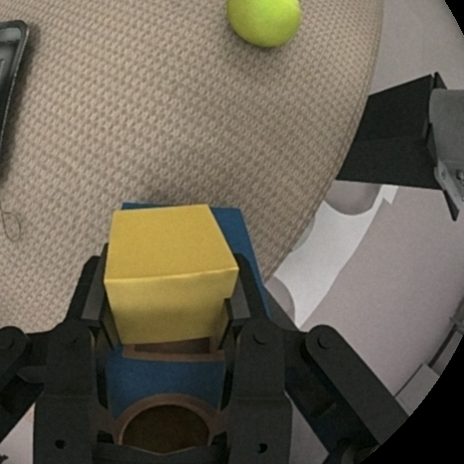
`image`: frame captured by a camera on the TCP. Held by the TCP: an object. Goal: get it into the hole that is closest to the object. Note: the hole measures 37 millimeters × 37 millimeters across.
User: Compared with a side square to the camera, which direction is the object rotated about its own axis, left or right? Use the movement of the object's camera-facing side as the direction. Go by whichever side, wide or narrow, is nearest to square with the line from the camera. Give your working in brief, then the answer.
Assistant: Across its leading end, its midline runs from [122, 306] to [210, 299]
Square to the camera, that would run from [122, 303] to [210, 302]
So it's rolled about 6° right
=> Right
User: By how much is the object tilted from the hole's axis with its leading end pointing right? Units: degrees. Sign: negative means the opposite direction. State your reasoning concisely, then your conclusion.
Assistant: Leading end at [166, 304]
30 mm back along its center line: [166, 250]
If it were straight, that would be at [173, 259]
The difference has a component of 8.5 px left
At about 3.1 px/mm, that's 8.5 / 3.1 = 2.7 mm
Its tail end leans asin(2.7 / 30) = 5° that way, so its leading end points right
=> 5
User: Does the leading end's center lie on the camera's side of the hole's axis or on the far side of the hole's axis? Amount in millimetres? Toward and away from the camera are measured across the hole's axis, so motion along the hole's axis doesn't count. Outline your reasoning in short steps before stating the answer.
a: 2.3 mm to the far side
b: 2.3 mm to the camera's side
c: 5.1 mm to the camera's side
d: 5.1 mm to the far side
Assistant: Leading end at [166, 304], hole at [176, 317]
Gap along the axis ≈ 15.0 mm
Pushed straight in, it lands at [164, 319]
Its miss has a component of 4.3 px towards the camera
Scale that way ≈ 1.89 px/mm
Offset = 4.3 / 1.89 = 2.3 mm
=> b
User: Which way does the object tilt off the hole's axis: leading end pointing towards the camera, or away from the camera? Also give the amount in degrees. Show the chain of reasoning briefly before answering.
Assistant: If it were straight, the object would be seen about 29° from end-on
It's seen about 36° from end-on
Its tail end leans 36 - 29 = 7° away from the camera, so its leading end points towards the camera
=> Towards, 7°
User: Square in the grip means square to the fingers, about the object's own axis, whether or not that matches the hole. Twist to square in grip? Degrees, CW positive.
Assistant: +6°
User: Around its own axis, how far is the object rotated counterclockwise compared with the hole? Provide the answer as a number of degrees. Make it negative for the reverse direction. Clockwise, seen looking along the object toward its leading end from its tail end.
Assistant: 8
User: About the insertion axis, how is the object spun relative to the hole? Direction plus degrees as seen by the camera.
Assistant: CCW 8°
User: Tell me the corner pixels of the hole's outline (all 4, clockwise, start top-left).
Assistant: [140, 282], [212, 285], [218, 353], [131, 350]
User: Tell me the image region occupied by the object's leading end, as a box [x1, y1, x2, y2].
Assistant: [121, 269, 220, 344]
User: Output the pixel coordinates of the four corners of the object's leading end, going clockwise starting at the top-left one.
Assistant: [123, 276], [201, 269], [220, 335], [121, 344]
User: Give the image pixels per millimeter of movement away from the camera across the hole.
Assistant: 1.9
